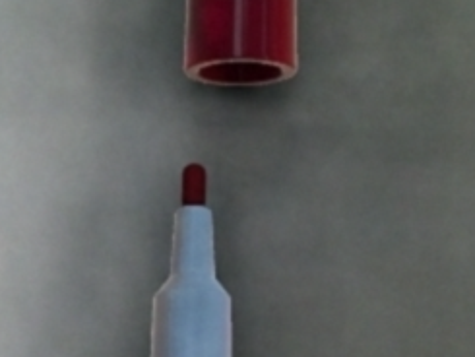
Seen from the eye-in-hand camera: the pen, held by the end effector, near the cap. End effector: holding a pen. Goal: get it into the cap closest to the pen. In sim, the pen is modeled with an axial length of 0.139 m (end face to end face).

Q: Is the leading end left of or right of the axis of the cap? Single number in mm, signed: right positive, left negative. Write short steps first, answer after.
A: Leading end at (194, 164), cap at (240, 72)
Gap along the axis ≈ 14.5 mm
Pushed straight in, it lands at (195, 62)
Its miss has a component of 44.5 px left
Scale that way ≈ 6.84 px/mm
Offset = 44.5 / 6.84 = 6.5 mm
Final answer: -6.5

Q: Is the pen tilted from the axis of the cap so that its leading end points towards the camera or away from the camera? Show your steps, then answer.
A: If it were straight, the pen would be seen about 81° from end-on
It's seen about 69° from end-on
Its rear end leans 81 - 69 = 12° towards the camera, so its leading end points away from the camera
Final answer: Away

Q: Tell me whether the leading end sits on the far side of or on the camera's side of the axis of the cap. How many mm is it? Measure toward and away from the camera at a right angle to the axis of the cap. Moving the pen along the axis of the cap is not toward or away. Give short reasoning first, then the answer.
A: Leading end at (194, 164), cap at (240, 72)
Gap along the axis ≈ 14.5 mm
Pushed straight in, it lands at (195, 62)
Its miss has a component of 10.4 px towards the camera
Scale that way ≈ 1.7 px/mm
Offset = 10.4 / 1.7 = 6.1 mm
Final answer: Camera's side, 6.1 mm

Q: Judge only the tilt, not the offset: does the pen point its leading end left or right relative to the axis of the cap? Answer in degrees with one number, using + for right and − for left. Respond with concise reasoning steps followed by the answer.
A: Leading end at (194, 164)
20 mm back along its center line: (192, 298)
If it were straight, that would be at (192, 303)
The difference has a component of 0.2 px right
At about 6.94 px/mm, that's 0.2 / 6.94 = 0.0 mm
Its rear end leans asin(0.0 / 20) = 0° that way
Final answer: 0

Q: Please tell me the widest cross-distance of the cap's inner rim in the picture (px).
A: 82 px

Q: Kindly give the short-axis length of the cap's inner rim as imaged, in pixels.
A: 20 px

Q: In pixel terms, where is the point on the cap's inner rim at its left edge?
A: (198, 72)

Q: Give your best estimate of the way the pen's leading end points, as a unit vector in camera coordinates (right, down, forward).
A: [0.02, -0.99, 0.14]

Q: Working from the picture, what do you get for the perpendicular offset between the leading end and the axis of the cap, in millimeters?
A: 8.9 mm
